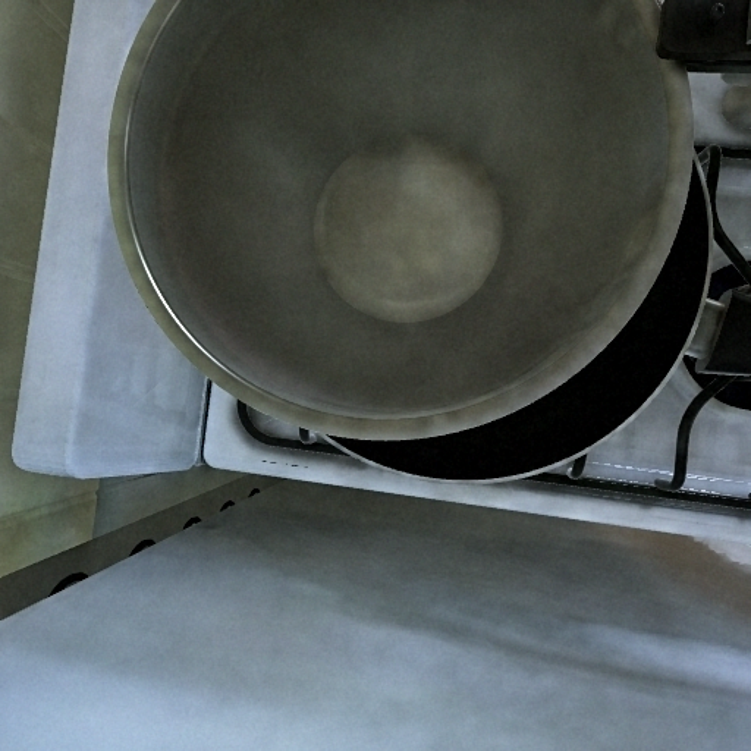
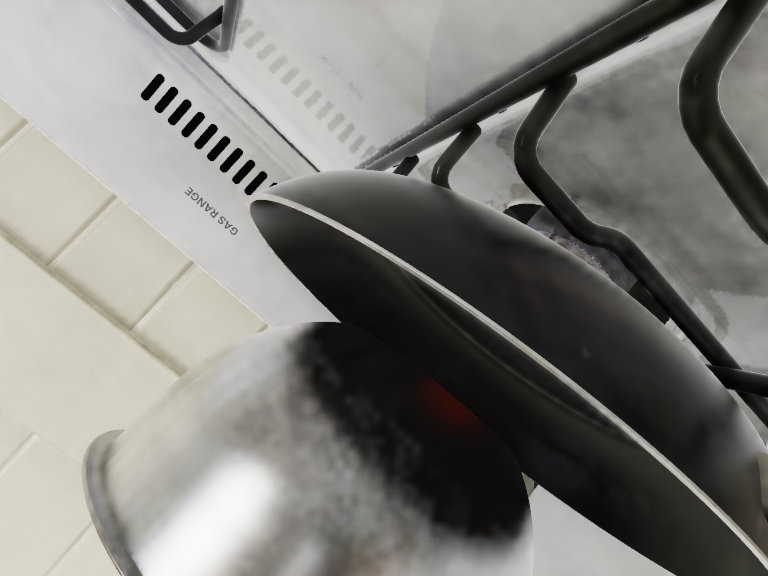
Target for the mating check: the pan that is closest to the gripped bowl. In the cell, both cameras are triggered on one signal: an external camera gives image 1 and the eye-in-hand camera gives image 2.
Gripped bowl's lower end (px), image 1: [406, 228]
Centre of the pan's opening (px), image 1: [460, 243]
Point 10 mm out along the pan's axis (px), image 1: [461, 239]
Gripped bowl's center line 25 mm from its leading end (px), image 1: [402, 215]
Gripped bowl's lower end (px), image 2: [430, 390]
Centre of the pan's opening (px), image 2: [469, 400]
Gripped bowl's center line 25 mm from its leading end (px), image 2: [399, 429]
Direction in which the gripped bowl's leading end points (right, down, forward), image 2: [0.63, -0.75, 0.17]
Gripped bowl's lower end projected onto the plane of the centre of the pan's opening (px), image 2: [436, 382]
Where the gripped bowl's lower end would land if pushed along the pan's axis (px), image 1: [407, 231]
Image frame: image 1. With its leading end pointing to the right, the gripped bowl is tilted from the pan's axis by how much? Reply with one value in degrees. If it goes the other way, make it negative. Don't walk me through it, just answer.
1
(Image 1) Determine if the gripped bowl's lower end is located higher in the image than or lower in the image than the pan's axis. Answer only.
Higher
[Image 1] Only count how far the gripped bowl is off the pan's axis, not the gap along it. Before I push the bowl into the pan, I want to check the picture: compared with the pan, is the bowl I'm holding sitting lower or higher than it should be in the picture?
higher
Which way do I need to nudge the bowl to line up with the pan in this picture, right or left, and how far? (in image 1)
Right, 29.9 mm
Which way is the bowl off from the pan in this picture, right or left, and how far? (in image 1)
Left, 29.9 mm
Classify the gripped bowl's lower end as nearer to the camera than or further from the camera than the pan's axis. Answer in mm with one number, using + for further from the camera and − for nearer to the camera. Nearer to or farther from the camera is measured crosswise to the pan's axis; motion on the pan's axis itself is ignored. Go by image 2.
25.2
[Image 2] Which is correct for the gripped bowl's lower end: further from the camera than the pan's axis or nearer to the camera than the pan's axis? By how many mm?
25.2 mm further
